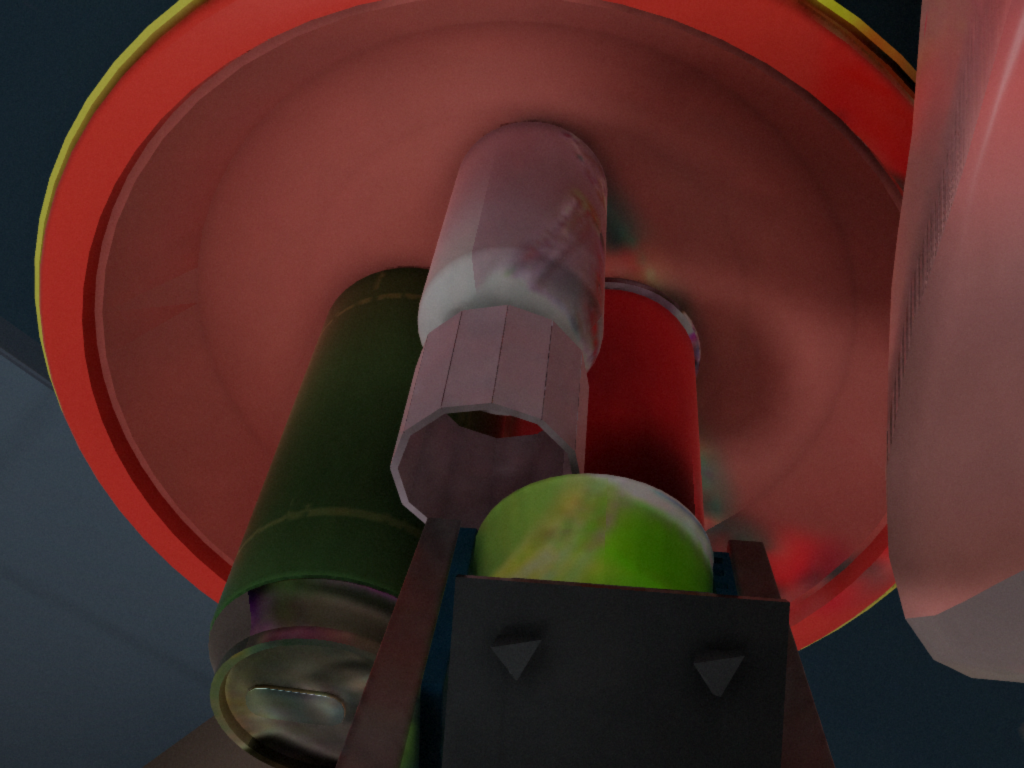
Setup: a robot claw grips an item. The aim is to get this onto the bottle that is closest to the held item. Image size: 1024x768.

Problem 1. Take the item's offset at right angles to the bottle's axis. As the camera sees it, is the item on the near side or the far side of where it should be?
the far side

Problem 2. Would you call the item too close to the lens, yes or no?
No

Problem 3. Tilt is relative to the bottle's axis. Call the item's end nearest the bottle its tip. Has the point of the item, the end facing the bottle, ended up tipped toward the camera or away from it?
Toward the camera

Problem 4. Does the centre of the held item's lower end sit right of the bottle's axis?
yes

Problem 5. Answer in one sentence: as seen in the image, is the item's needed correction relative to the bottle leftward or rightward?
Its needed correction is leftward.

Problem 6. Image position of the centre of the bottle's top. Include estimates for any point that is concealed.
(486, 478)

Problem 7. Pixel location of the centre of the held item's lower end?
(592, 557)

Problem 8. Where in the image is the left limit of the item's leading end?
(473, 545)

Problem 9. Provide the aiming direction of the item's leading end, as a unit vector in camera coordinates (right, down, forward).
[0.09, -0.63, 0.77]

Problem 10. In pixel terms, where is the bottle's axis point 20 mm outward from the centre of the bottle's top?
(473, 559)

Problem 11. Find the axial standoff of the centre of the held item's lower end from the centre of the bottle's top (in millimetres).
14.5 mm

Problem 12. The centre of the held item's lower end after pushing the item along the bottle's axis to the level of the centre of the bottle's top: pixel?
(595, 499)
